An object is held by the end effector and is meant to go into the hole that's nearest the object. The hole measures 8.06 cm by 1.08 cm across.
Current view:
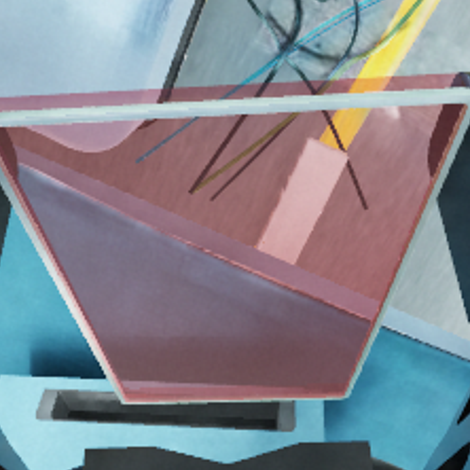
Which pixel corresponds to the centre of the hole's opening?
(165, 409)
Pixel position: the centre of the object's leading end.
(235, 394)
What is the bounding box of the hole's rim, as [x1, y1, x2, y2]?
[49, 390, 279, 429]
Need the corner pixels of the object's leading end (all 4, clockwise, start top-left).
(126, 389), (345, 383), (347, 400), (124, 406)
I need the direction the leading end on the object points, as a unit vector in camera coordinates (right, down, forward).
[0.02, 0.55, 0.84]
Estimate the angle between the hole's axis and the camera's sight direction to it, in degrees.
25
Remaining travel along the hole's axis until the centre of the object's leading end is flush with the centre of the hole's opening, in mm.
14 mm
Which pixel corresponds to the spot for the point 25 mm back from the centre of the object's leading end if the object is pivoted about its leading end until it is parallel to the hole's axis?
(235, 358)
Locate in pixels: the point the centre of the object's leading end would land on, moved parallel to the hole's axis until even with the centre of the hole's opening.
(235, 411)
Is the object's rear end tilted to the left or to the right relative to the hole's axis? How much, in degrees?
1° left
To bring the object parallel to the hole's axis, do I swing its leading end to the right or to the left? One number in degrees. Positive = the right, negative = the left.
-1
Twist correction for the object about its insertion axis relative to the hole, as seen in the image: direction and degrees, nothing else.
clockwise 4°
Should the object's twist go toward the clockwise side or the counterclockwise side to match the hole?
clockwise
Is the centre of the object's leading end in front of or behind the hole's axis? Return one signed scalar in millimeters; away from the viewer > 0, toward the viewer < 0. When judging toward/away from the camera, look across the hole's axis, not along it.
-4
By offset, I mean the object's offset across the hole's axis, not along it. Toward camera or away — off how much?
4 mm toward the camera.
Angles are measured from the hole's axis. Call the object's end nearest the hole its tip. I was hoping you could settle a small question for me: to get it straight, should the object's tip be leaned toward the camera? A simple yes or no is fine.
Yes
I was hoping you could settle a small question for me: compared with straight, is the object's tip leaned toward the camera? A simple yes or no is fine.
No
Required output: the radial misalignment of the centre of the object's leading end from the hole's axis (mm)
25
